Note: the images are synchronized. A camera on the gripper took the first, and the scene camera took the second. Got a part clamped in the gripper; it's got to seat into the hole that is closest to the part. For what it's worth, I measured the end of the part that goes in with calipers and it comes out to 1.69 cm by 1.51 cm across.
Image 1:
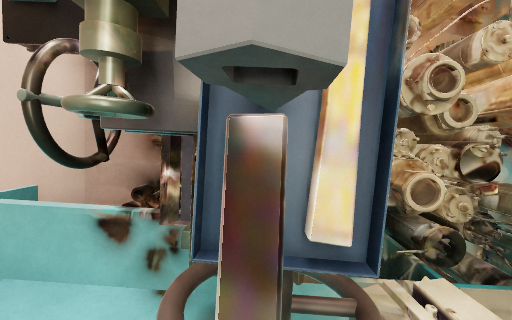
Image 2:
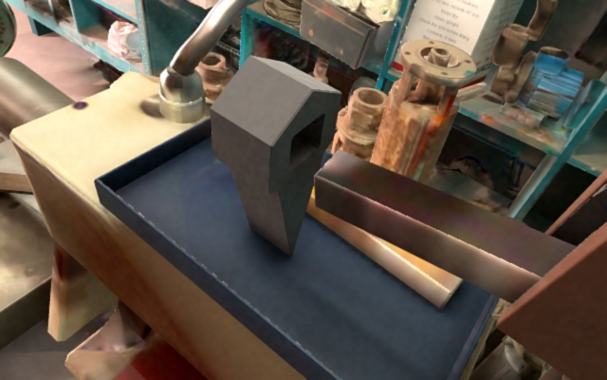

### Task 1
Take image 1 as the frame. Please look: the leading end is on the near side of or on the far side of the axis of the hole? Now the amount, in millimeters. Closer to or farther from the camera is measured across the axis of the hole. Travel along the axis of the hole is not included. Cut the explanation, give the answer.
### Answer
9 mm to the far side
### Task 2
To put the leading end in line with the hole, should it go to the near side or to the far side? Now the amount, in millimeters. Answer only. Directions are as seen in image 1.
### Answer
9 mm to the near side
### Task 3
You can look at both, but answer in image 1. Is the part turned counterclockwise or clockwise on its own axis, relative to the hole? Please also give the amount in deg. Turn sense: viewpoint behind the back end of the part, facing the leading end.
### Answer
2.1° counterclockwise
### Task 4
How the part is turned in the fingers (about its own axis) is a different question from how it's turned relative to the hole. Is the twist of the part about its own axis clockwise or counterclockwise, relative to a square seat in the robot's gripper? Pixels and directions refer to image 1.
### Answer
counterclockwise
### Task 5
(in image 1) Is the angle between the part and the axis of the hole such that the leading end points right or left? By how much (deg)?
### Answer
1.0° left
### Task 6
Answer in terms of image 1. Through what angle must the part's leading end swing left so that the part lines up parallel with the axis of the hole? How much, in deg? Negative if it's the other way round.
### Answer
-1.0
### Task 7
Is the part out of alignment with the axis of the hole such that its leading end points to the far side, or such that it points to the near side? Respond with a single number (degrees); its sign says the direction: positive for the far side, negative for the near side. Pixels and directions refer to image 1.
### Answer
8.3
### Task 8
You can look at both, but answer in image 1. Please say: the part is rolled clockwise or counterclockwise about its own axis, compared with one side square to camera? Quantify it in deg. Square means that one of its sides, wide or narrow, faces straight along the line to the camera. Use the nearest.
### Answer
7.5° counterclockwise
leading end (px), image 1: [259, 118]
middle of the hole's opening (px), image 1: [262, 76]
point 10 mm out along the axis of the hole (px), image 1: [259, 116]
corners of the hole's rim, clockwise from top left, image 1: [219, 65], [299, 68], [295, 85], [233, 83]
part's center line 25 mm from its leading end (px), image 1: [255, 203]
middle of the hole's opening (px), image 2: [306, 142]
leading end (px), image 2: [325, 177]
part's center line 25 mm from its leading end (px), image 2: [391, 207]
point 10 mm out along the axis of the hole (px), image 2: [330, 157]
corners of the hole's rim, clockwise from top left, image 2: [291, 137], [325, 111], [319, 147], [288, 173]
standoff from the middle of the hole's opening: 10 mm
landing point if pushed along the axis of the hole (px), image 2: [303, 163]
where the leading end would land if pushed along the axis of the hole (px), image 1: [262, 85]
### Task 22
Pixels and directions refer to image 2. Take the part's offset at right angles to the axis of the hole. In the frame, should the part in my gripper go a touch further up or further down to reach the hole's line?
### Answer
up
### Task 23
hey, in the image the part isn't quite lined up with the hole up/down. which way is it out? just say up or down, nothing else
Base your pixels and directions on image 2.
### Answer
down
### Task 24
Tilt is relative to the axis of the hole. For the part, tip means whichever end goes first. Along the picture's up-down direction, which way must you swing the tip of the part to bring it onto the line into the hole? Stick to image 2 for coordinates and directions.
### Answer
Upward
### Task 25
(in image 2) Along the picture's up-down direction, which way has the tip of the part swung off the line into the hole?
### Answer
Downward
